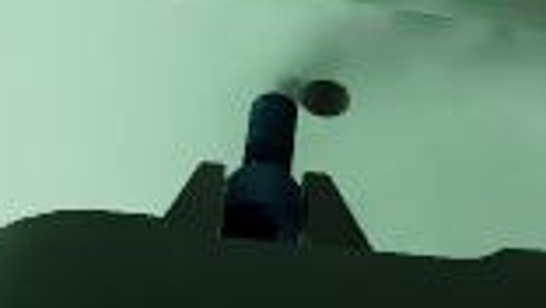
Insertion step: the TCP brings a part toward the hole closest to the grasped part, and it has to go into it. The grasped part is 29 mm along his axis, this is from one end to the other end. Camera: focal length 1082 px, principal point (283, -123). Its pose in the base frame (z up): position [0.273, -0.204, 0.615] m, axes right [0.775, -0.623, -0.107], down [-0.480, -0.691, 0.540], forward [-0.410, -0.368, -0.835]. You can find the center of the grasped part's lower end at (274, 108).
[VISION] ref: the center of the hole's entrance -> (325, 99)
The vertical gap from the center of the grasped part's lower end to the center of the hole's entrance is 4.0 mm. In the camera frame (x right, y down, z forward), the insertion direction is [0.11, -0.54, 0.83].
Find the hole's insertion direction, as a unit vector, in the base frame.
[0.00, 0.00, -1.00]

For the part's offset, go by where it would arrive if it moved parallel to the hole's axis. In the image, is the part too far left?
Yes

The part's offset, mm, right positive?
-9 mm
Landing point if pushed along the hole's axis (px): (276, 92)

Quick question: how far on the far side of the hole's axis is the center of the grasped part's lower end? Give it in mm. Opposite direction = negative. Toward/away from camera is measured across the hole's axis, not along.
0

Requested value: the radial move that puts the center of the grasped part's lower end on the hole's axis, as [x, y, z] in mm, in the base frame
[6.2, -6.1, 0.0]
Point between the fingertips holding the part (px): (253, 190)

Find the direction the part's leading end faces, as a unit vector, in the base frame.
[-0.05, -0.04, -1.00]

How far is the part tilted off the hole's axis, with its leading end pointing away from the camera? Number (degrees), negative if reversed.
3.9

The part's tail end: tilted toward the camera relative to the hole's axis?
Yes

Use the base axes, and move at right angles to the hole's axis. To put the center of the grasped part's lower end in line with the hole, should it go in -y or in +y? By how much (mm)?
-y, 6 mm
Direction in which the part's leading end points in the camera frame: [0.09, -0.48, 0.87]
